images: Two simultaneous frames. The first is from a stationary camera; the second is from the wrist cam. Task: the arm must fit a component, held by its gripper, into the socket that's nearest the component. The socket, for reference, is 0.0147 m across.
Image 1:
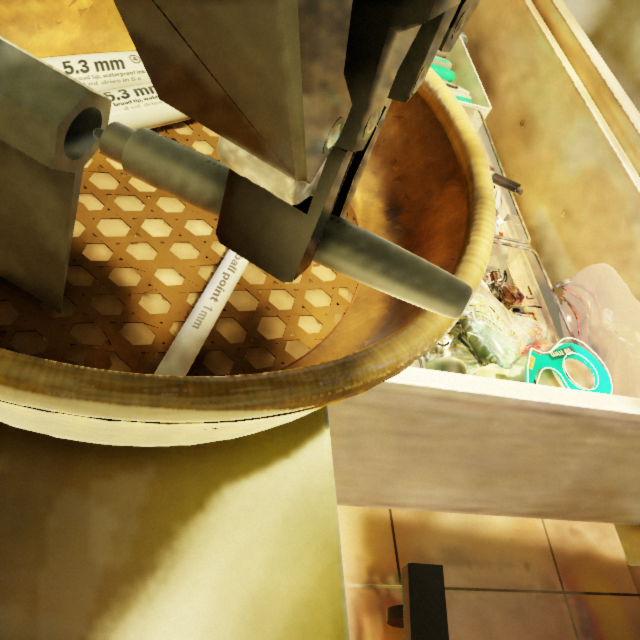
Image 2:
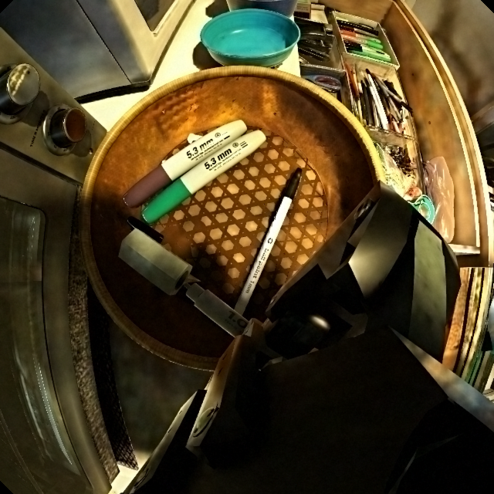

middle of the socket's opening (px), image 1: [83, 133]
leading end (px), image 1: [94, 131]
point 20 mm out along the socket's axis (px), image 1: [151, 172]
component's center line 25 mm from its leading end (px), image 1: [177, 171]
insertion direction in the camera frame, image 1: [-0.87, -0.50, 0.05]
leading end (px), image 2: [184, 283]
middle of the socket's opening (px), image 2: [181, 280]
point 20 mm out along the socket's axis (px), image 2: [209, 298]
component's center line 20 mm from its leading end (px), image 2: [209, 305]
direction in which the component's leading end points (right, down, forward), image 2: [-0.79, -0.58, 0.22]
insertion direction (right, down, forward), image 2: [-0.85, -0.53, 0.07]
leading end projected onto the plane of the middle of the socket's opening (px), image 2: [180, 280]
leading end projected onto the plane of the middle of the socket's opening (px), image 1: [84, 125]
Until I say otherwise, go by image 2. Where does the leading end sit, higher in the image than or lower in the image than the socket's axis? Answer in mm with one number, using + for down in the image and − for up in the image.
0.4
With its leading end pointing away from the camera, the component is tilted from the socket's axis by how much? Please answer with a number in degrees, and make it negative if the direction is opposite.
8
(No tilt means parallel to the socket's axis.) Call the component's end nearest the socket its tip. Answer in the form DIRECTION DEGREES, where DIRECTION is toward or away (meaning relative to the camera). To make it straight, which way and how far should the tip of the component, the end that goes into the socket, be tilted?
toward 8
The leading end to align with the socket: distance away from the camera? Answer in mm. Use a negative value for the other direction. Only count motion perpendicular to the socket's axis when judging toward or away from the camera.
2.4
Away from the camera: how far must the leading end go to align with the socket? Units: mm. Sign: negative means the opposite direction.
2.4
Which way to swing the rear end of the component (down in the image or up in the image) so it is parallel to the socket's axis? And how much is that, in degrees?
7° up
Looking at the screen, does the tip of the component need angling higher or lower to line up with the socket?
Lower
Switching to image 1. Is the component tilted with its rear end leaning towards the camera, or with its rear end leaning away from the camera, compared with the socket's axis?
towards
